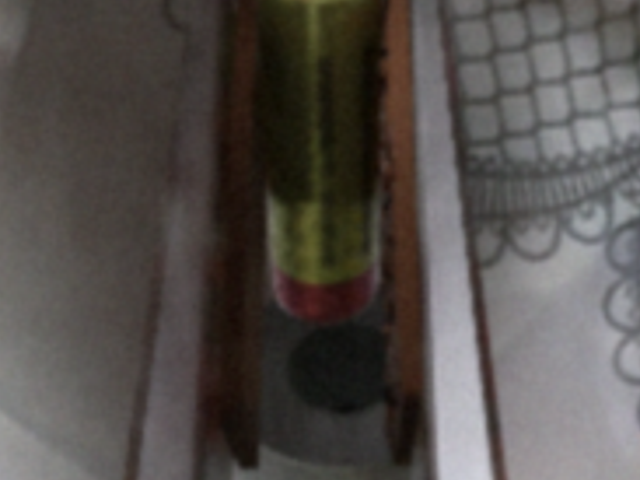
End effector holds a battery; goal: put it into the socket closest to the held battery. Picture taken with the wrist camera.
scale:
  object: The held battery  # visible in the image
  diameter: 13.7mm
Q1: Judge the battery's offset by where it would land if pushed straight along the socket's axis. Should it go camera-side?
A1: No.

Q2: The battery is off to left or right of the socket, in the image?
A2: Left

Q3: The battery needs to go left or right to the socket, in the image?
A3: Right

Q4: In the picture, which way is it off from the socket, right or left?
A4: left
